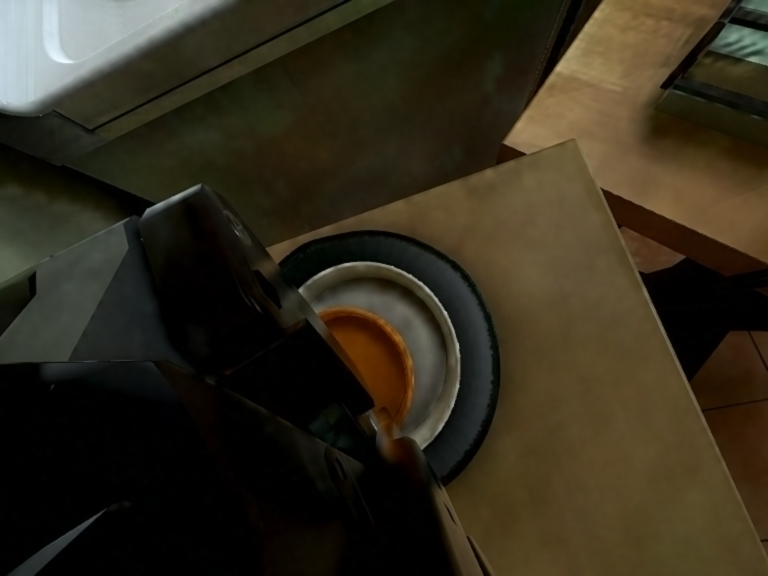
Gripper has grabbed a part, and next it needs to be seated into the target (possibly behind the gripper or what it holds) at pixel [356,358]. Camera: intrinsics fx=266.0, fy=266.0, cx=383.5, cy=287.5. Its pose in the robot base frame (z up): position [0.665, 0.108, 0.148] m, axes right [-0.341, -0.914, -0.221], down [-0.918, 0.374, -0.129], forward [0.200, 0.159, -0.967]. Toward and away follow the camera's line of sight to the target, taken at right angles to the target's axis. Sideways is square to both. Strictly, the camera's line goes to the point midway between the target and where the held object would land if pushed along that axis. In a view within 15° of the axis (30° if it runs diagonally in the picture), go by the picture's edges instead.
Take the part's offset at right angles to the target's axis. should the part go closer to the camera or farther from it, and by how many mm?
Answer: closer to the camera, 3.8 mm
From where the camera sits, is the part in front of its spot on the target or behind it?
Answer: behind
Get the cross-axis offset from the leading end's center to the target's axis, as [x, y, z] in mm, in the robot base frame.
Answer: [5.4, -3.3, 0.0]
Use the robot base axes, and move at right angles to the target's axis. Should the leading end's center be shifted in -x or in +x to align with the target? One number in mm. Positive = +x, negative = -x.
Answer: +5.4
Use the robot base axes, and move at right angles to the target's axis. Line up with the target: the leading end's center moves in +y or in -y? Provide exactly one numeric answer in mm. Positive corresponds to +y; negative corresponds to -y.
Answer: -3.3
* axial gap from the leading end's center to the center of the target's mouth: 4.6 mm
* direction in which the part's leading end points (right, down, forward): [0.24, 0.12, 0.96]
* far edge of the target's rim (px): (278, 396)
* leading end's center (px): (350, 374)
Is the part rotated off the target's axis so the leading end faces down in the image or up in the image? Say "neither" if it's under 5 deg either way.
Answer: neither
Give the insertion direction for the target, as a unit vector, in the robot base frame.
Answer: [0.00, 0.00, -1.00]
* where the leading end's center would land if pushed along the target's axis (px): (353, 372)
